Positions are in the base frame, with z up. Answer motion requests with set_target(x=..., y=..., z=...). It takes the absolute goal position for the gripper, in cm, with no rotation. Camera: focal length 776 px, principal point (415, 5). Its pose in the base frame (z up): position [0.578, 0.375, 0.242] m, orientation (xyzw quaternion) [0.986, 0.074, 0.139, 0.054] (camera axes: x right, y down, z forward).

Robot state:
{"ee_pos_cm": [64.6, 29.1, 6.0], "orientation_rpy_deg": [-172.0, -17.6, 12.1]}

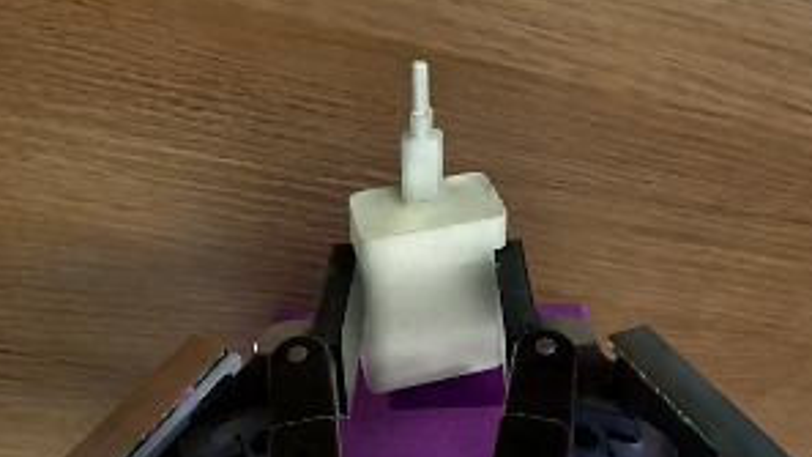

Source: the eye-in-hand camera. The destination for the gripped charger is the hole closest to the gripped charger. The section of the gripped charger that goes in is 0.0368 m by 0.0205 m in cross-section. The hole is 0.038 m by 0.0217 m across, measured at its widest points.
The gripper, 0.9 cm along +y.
set_target(x=64.6, y=30.0, z=6.0)
